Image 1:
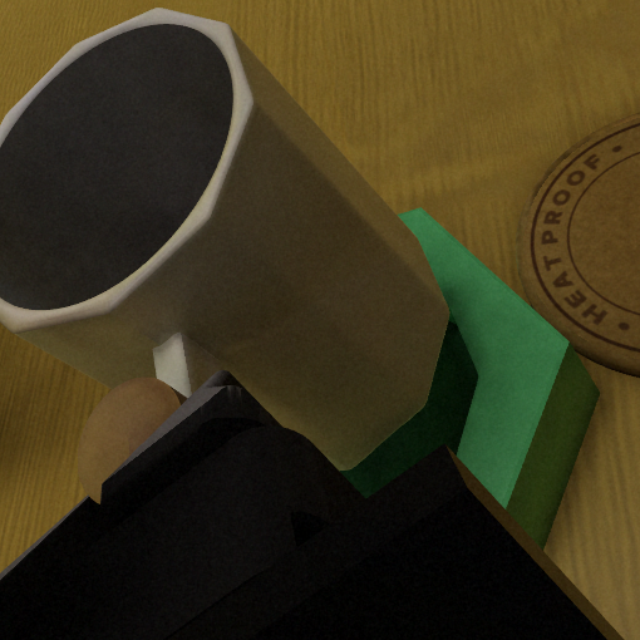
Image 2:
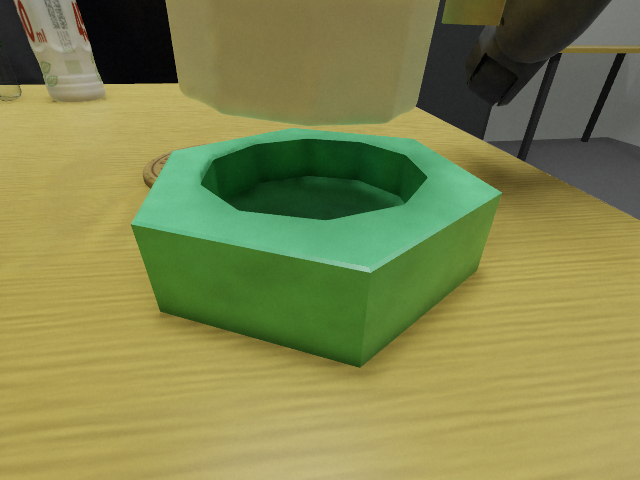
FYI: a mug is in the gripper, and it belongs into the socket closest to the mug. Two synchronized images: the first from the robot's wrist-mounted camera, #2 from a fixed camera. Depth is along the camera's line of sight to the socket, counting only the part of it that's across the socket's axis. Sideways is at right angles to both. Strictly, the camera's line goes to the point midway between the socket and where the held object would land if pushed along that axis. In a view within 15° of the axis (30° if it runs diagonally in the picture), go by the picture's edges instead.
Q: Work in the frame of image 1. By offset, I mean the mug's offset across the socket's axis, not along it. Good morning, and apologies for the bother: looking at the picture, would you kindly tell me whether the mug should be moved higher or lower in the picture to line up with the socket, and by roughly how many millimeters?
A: Lower, by 6.7 mm
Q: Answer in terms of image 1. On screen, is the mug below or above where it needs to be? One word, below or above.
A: above
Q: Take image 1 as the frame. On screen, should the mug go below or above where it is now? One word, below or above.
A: below
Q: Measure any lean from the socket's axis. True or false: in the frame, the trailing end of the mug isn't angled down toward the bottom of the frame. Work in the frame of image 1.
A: False
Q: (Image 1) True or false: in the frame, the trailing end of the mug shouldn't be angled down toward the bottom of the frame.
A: True
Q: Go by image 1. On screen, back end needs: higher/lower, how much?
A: Higher, 4°
